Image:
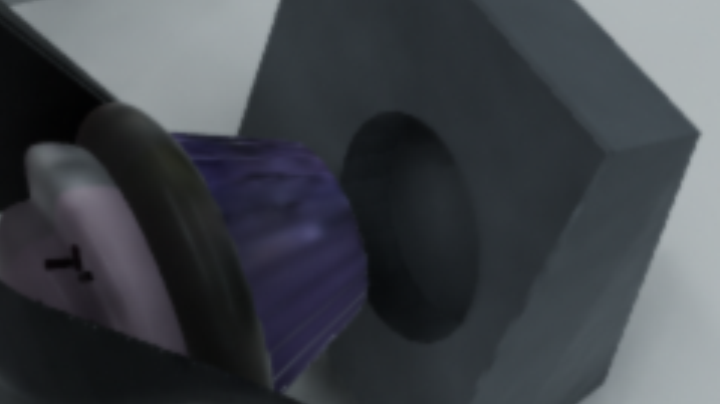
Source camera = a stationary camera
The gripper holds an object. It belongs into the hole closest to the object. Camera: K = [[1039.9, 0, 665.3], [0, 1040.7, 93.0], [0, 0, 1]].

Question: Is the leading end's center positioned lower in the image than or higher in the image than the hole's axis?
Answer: higher
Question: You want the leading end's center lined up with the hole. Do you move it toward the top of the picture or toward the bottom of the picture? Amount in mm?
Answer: 3.4 mm down
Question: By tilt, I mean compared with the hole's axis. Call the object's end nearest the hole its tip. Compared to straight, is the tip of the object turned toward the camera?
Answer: Yes
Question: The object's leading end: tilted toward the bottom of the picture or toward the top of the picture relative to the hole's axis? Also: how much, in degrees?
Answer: 8.5 degrees up
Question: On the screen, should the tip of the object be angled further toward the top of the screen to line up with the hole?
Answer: No
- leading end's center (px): (327, 225)
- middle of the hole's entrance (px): (404, 227)
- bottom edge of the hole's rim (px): (430, 343)
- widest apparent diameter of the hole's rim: 236 px
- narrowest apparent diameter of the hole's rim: 135 px
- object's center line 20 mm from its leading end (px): (202, 274)
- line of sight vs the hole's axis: 56.7 degrees
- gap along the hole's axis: 16.3 mm
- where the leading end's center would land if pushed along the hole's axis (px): (411, 205)
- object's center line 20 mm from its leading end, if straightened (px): (205, 253)
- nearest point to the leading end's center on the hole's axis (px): (320, 248)
